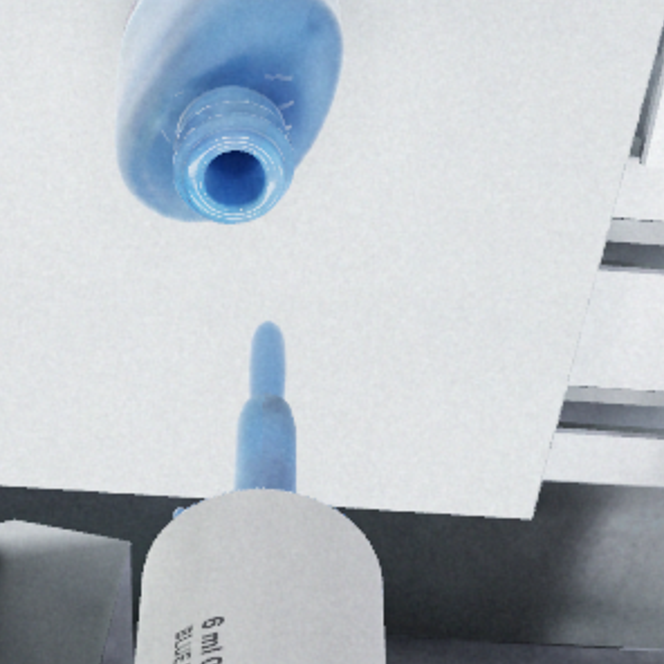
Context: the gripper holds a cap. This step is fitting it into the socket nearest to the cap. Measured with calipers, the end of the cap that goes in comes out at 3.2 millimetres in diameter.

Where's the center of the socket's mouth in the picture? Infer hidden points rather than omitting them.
(234, 179)

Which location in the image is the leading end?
(268, 327)

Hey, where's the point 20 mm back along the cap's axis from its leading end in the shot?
(265, 462)

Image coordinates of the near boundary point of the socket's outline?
(232, 152)

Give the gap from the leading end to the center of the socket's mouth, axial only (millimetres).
29.7

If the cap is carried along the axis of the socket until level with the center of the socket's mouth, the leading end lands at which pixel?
(253, 178)

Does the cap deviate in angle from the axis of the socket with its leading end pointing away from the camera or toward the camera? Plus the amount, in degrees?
0°

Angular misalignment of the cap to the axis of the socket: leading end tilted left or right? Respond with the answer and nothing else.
right

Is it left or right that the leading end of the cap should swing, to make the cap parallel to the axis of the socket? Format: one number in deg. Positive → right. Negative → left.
-4
